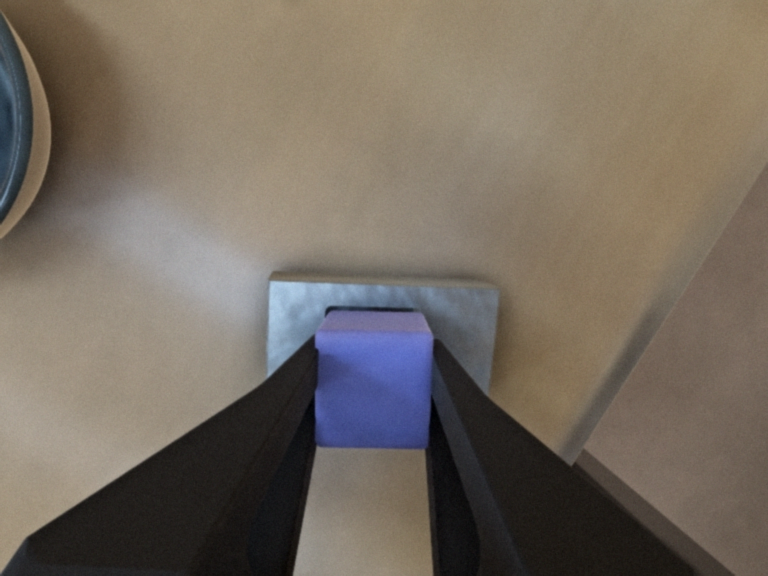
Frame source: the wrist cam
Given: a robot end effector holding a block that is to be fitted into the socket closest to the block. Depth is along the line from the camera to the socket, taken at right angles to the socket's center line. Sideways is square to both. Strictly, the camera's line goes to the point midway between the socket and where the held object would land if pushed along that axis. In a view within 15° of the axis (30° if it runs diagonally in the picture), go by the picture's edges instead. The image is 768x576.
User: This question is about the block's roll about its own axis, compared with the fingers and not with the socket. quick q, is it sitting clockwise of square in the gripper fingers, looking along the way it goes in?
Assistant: no

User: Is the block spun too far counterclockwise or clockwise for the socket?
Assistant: Counterclockwise

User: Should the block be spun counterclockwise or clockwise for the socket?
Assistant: Clockwise

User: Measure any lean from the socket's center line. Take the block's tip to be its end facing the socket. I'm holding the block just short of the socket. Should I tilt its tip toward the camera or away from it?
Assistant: Toward the camera.

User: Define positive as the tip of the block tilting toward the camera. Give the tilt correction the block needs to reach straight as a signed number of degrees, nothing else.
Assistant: 5

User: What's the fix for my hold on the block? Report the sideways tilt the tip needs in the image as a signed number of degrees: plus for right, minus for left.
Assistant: -8°

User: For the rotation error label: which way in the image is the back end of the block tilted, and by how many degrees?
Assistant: Left, 8°

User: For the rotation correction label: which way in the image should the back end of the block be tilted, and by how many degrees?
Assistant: Right, 8°
